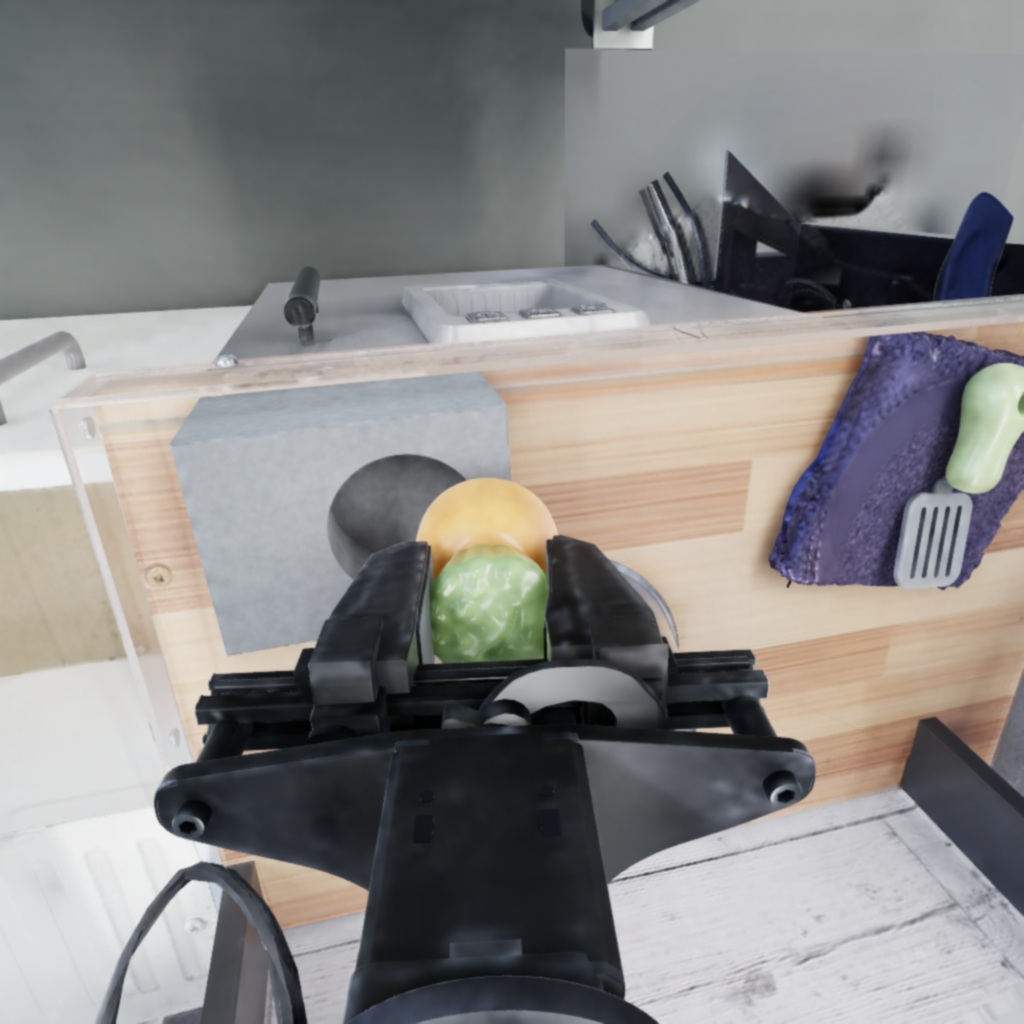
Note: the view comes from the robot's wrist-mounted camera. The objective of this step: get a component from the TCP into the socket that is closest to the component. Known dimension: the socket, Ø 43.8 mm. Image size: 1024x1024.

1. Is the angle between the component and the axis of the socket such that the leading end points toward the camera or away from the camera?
Away

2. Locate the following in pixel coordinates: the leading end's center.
x=487, y=541

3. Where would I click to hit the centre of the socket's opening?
x=405, y=528

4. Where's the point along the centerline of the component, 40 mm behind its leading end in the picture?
x=488, y=620

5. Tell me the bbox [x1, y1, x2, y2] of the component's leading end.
[419, 476, 555, 601]

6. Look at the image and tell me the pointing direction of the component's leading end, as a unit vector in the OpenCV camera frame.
[-0.04, -0.40, 0.92]

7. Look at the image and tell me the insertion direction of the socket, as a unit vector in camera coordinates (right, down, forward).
[-0.23, -0.40, 0.89]

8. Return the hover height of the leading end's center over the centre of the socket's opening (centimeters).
1.35 cm

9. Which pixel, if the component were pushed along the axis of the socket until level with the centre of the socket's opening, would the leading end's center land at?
x=478, y=520
